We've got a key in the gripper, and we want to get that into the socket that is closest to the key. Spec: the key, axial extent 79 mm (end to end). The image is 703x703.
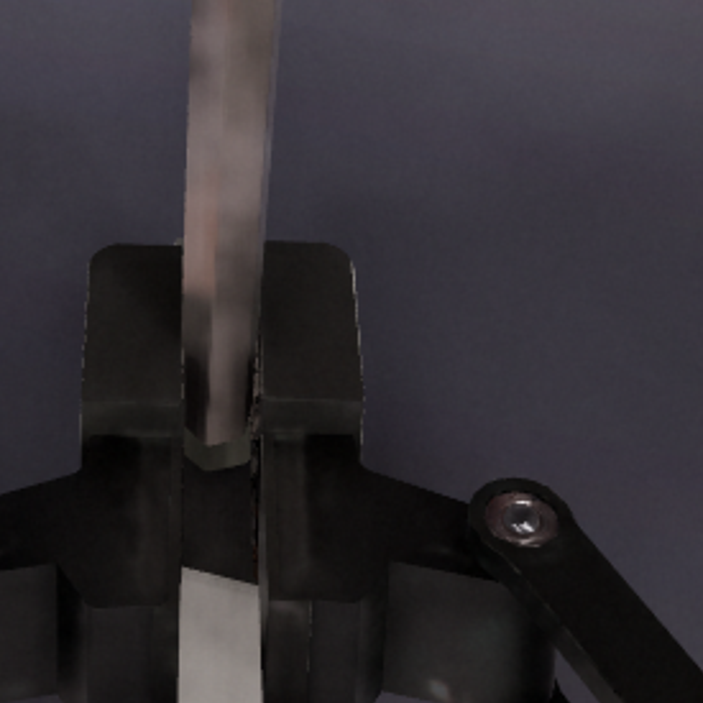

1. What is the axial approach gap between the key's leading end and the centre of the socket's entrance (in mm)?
9.2 mm
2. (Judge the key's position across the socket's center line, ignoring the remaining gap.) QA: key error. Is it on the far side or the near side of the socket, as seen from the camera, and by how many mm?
Near side, 5.3 mm
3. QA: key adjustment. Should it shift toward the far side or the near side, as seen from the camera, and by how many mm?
Far side, 5.3 mm
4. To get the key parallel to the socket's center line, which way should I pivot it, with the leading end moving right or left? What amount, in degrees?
right, 1°
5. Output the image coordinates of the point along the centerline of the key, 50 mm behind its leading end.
[234, 45]
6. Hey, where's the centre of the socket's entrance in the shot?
[216, 436]
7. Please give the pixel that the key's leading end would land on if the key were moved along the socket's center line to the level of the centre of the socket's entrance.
[213, 489]
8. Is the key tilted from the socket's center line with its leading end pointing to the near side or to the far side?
far side
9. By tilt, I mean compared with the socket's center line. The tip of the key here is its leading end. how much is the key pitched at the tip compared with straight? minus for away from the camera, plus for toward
-14°
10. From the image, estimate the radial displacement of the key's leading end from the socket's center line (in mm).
5.3 mm
